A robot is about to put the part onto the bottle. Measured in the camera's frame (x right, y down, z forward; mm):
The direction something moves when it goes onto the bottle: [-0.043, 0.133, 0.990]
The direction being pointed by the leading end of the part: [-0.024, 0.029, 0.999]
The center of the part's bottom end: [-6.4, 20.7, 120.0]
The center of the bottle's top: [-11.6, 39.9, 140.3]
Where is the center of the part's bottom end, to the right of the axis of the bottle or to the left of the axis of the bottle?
right
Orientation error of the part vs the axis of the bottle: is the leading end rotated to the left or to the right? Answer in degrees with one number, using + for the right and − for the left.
1
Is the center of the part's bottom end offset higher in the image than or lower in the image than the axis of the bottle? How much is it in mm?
16.3 mm higher
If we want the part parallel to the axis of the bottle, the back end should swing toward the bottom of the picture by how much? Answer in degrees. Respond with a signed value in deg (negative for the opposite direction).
-6
